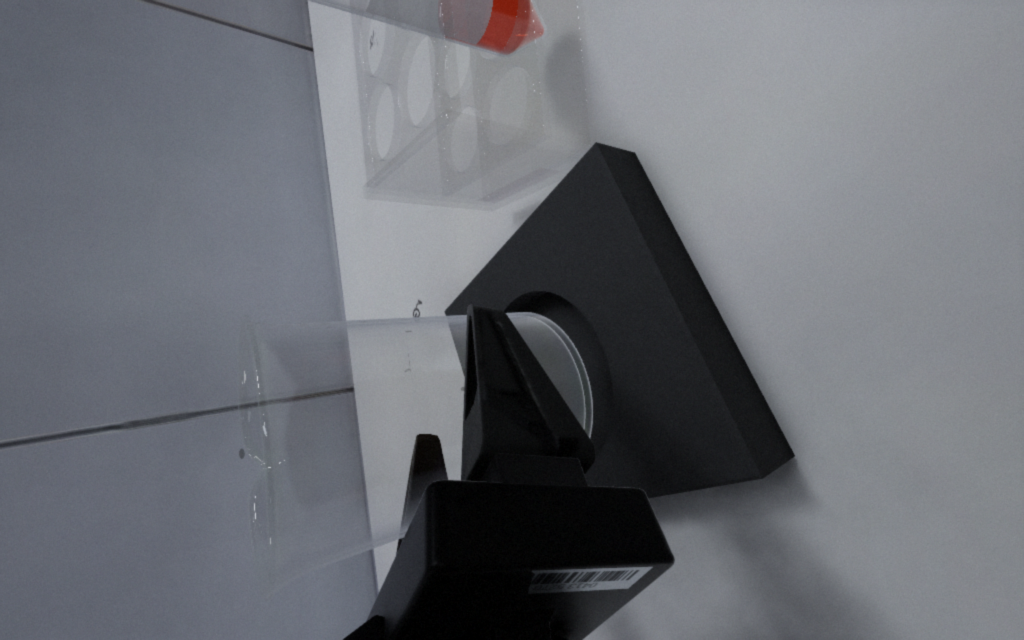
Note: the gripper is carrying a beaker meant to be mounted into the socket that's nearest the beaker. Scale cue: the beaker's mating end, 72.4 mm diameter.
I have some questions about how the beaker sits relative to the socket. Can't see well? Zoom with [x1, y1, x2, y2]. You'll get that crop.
[180, 80, 710, 610]
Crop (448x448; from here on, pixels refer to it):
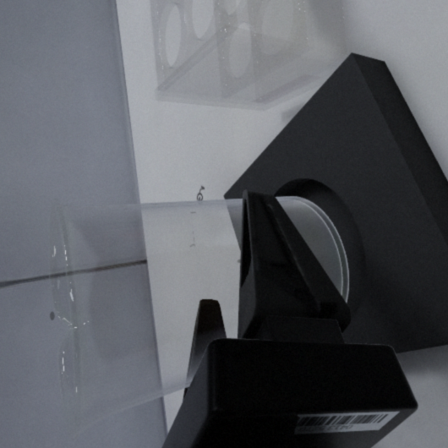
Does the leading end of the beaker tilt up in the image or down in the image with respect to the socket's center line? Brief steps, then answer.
Leading end at (300, 265)
50 mm back along its center line: (211, 283)
If it were straight, that would be at (213, 286)
The difference has a component of 3.4 px up in the image
At about 2.34 px/mm, that's 3.4 / 2.34 = 1.5 mm
Its rear end leans asin(1.5 / 50) = 2° that way, so its leading end points down in the image
Answer: down
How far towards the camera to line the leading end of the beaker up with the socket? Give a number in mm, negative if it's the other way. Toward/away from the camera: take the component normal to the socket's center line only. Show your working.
Leading end at (300, 265), socket at (305, 254)
Gap along the axis ≈ 1.3 mm
Pushed straight in, it lands at (302, 265)
Its miss has a component of 5.0 px away from the camera
Scale that way ≈ 1.24 px/mm
Offset = 5.0 / 1.24 = 4.0 mm
Answer: 4.0
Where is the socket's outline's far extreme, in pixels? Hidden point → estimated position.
(264, 264)
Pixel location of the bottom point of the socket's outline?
(323, 332)
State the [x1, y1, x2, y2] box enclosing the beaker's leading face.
[263, 197, 351, 335]
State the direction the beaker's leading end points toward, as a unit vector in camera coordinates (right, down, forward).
[0.80, -0.05, 0.59]
